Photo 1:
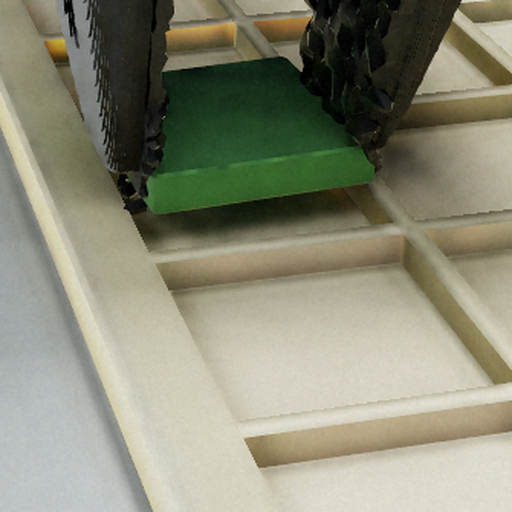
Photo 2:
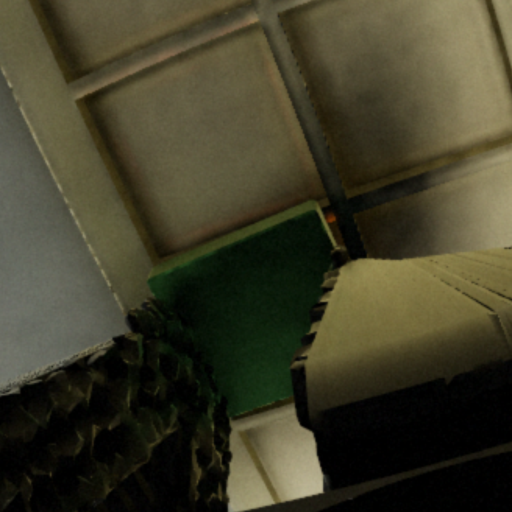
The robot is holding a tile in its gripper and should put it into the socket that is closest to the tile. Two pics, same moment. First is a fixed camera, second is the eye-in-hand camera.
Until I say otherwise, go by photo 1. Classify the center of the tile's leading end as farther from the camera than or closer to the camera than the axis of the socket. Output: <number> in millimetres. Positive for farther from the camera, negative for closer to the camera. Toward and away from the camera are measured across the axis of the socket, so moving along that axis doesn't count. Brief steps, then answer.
Photo 1: leading end at (224, 148), socket at (234, 177)
Photo 2: leading end at (269, 307), socket at (279, 329)
Let g be the gap along the axis, d the offset away from photo 1's camera, and s the offset to the right in photo 1
s ≈ -1.4 mm
In photo 1 it looks 3.3 mm out along the axis: 0.88 g + 0.47 d = 3.3
In photo 2 it looks -3.1 mm out along the axis: 0.5 g - 0.87 d - 0.07 s = -3.1
Solving: g = 1.4 mm, d = 4.5 mm
Answer: 4.5
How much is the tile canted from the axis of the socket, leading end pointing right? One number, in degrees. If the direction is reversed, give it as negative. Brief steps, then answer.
Leading end at (224, 148)
10 mm back along its center line: (225, 69)
If it were straight, that would be at (226, 69)
The difference has a component of 0.9 px left
At about 8.88 px/mm, that's 0.9 / 8.88 = 0.1 mm
Its tail end leans asin(0.1 / 10) = 1° that way, so its leading end points right
Answer: 1
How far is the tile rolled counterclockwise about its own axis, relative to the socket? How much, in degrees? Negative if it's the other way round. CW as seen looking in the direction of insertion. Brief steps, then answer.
Across its leading end, its midline runs from (117, 163) to (327, 133)
Matched to the socket, that would run from (115, 160) to (330, 136)
So it's rolled about 4° counterclockwise
Answer: 4
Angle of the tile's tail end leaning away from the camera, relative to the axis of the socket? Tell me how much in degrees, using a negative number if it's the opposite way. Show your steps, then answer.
Leading end at (224, 148)
10 mm back along its center line: (225, 69)
If it were straight, that would be at (226, 69)
The difference has a component of 0.2 px farther from the camera
At about 3.6 px/mm, that's 0.2 / 3.6 = 0.1 mm
Its tail end leans asin(0.1 / 10) = 1° that way, so its leading end points closer to the camera
Answer: 1
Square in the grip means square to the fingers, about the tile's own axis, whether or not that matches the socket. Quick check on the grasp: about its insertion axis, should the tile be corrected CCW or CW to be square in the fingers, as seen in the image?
CW
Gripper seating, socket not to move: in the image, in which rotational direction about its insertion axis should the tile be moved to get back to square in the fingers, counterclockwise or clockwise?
Clockwise
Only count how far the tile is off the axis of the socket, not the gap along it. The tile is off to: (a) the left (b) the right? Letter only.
a
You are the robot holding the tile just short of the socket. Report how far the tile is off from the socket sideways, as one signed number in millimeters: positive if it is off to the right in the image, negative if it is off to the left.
-1.4 mm
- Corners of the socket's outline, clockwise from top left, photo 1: (88, 136), (308, 114), (397, 224), (148, 252)
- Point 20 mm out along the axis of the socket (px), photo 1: (241, 14)
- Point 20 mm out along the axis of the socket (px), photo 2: (276, 407)
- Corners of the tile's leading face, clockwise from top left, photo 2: (151, 267), (315, 197), (382, 346), (230, 401)
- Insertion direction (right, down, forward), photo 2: [0.04, -0.47, 0.88]
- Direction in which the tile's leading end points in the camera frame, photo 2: [0.05, -0.46, 0.88]
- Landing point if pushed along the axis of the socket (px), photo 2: (269, 303)
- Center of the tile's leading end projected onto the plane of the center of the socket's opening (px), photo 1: (223, 159)
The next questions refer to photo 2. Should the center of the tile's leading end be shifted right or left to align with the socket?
Right
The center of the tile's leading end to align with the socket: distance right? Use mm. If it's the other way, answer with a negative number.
1.8
